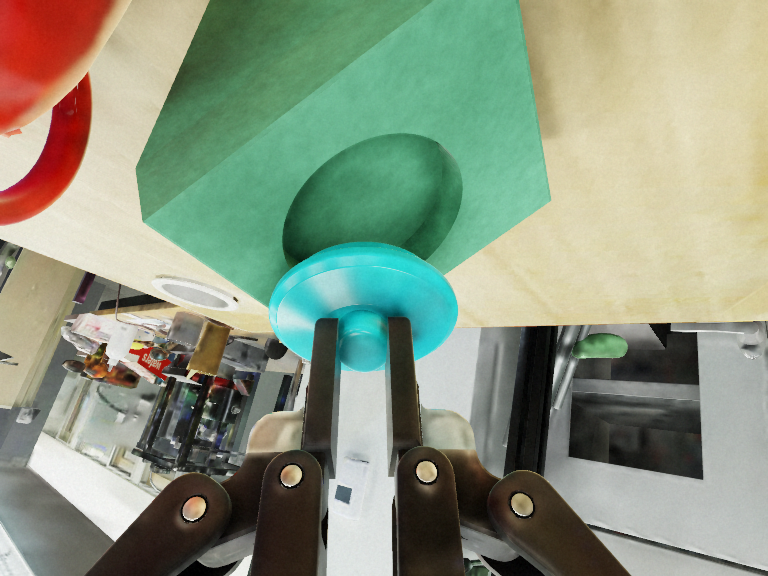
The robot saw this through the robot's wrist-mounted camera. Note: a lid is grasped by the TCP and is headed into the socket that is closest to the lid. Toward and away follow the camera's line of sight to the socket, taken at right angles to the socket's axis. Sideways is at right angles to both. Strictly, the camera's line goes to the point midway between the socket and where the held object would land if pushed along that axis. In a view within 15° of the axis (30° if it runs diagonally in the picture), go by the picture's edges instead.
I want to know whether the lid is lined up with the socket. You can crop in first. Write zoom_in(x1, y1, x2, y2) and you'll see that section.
zoom_in(160, 100, 520, 460)
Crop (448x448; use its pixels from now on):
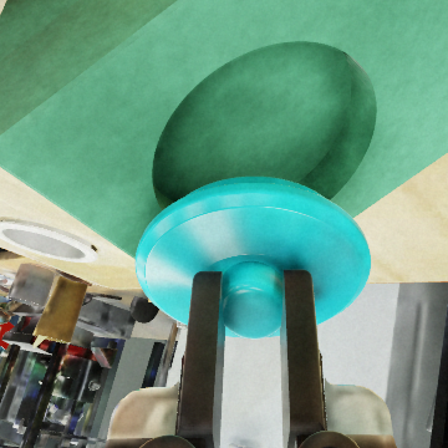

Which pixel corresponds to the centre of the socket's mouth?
[271, 155]

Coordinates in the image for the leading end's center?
[254, 244]

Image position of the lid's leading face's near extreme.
[216, 177]

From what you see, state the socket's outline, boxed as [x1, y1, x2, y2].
[153, 41, 376, 242]

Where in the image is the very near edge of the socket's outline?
[222, 63]

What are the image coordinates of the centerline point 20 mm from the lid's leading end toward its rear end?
[253, 308]

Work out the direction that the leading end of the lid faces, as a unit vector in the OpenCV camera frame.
[-0.01, -0.74, 0.68]

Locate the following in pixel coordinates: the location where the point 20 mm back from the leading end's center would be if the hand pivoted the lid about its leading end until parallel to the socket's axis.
[287, 303]

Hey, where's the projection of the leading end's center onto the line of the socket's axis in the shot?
[288, 180]

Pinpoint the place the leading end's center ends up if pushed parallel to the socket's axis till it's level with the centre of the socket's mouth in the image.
[240, 218]

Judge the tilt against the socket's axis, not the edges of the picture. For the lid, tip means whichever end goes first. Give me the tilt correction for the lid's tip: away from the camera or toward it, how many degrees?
Toward the camera, 10°

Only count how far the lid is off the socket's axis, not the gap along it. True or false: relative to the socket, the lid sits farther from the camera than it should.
True

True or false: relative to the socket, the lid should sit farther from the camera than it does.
False

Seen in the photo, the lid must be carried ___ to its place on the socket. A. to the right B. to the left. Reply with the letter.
A

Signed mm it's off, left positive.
15 mm

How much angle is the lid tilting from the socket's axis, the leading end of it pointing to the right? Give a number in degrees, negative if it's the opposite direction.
22

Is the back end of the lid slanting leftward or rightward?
It slants leftward.
